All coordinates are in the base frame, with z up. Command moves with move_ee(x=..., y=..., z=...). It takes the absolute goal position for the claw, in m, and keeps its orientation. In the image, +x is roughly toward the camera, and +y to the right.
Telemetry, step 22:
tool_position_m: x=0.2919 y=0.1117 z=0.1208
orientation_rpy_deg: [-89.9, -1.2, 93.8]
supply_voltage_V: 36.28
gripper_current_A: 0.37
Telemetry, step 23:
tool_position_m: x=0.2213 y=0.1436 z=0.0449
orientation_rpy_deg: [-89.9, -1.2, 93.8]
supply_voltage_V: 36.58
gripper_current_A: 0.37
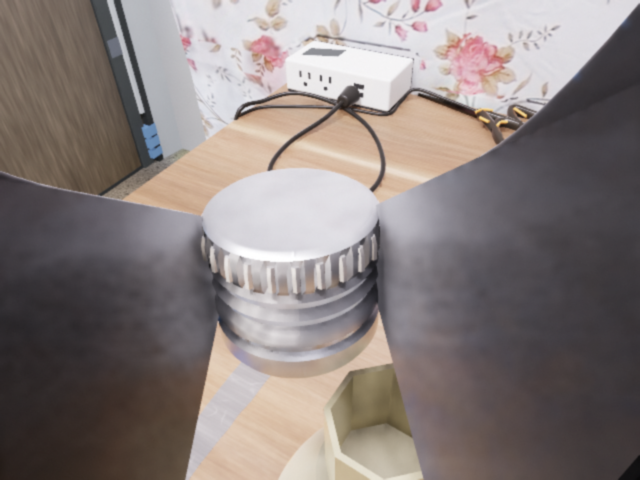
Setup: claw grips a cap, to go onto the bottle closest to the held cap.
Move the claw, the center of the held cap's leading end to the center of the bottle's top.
move_ee(x=0.2363, y=0.1624, z=0.0309)
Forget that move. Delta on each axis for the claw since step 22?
x=-0.0706 y=0.0319 z=-0.0759
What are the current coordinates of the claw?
x=0.2213 y=0.1436 z=0.0449
